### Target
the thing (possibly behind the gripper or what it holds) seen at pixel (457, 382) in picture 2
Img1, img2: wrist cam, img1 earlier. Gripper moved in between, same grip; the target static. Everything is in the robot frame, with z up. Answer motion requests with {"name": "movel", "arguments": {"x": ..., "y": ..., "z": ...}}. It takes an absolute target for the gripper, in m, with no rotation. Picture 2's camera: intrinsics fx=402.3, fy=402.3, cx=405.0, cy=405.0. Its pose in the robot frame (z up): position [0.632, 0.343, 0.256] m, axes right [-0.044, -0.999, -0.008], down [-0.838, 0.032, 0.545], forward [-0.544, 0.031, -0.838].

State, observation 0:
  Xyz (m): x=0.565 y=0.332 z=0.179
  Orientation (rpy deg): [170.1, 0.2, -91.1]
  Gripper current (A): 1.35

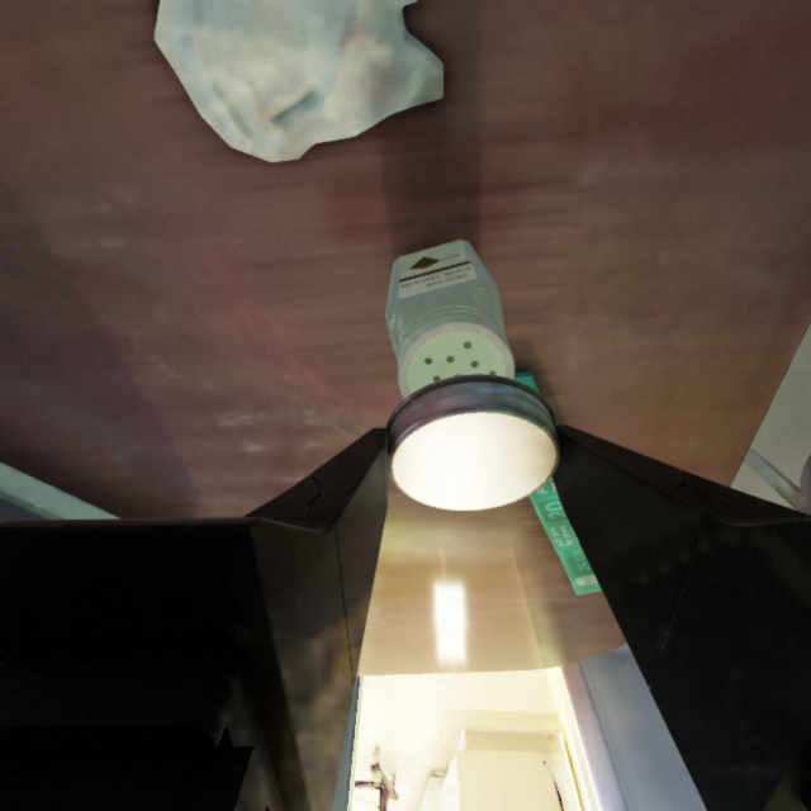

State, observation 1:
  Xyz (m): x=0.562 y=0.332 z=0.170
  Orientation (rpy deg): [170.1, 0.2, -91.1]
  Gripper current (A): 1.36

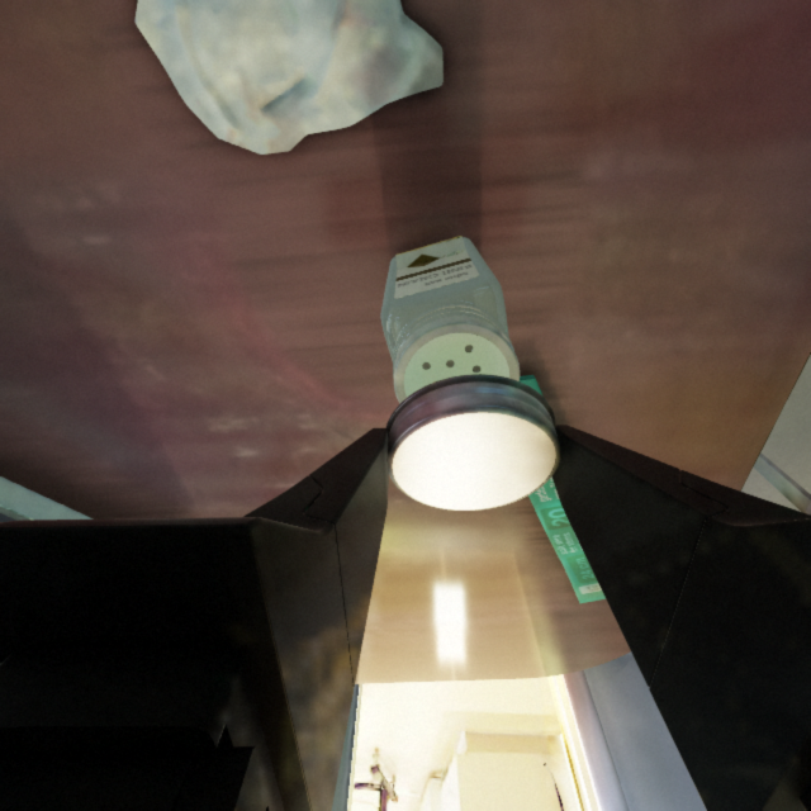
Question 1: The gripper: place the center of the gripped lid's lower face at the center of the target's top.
{"name": "movel", "arguments": {"x": 0.566, "y": 0.333, "z": 0.148}}

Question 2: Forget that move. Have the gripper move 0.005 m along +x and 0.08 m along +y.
{"name": "movel", "arguments": {"x": 0.567, "y": 0.412, "z": 0.170}}

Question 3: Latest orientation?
[170.1, 0.2, -91.1]
